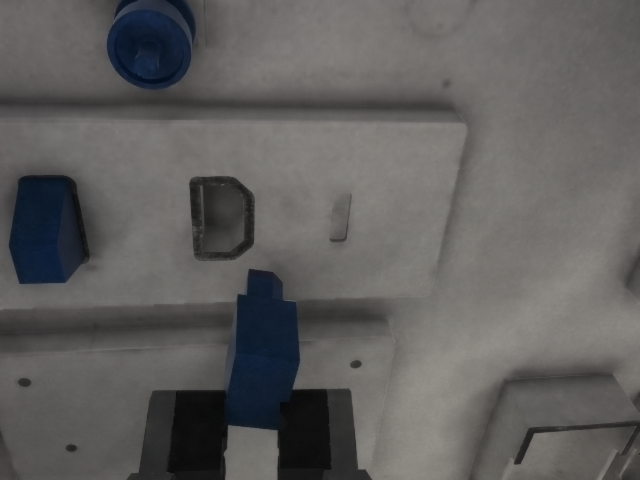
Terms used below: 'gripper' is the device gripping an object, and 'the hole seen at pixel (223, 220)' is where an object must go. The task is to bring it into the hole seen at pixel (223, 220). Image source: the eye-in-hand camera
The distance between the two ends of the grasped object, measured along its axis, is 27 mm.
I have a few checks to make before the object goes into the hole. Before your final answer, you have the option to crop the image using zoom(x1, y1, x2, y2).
zoom(80, 110, 430, 460)
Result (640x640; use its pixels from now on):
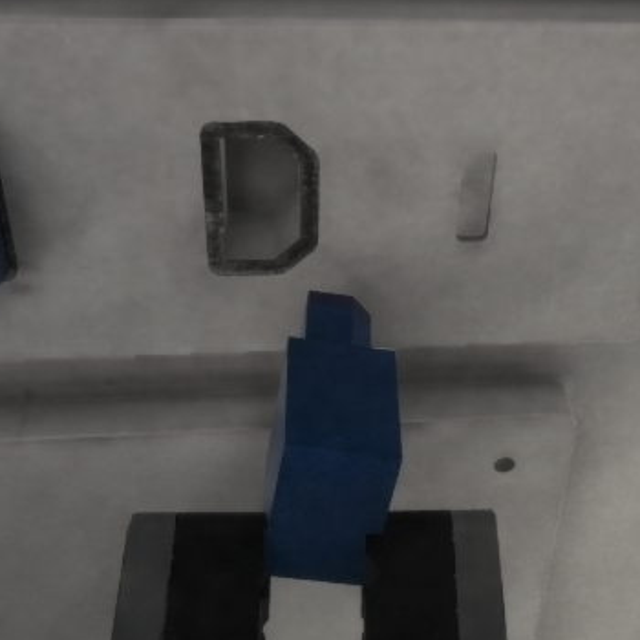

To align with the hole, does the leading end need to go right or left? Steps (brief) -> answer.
Leading end at (330, 348), hole at (261, 202)
Gap along the axis ≈ 13.2 mm
Pushed straight in, it lands at (325, 283)
Its miss has a component of 59.8 px right
Scale that way ≈ 7.7 px/mm
Offset = 59.8 / 7.7 = 7.8 mm
Final answer: Left

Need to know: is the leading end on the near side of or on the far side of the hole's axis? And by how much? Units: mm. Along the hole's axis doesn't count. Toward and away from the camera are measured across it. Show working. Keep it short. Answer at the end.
Leading end at (330, 348), hole at (261, 202)
Gap along the axis ≈ 13.2 mm
Pushed straight in, it lands at (325, 283)
Its miss has a component of 83.9 px to the far side
Scale that way ≈ 6.18 px/mm
Offset = 83.9 / 6.18 = 13.6 mm
Final answer: 13.6 mm to the far side

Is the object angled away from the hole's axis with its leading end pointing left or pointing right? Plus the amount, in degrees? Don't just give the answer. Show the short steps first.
Leading end at (330, 348)
20 mm back along its center line: (324, 468)
If it were straight, that would be at (339, 467)
The difference has a component of 15.6 px left
At about 9.04 px/mm, that's 15.6 / 9.04 = 1.7 mm
Its rear end leans asin(1.7 / 20) = 5° that way, so its leading end points right
Final answer: 5 degrees right

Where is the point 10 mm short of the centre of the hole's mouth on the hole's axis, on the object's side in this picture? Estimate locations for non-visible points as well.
(261, 249)

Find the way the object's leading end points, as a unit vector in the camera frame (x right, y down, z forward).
[-0.04, -0.59, 0.81]

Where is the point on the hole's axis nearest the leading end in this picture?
(262, 265)

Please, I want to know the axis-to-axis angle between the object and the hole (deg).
5
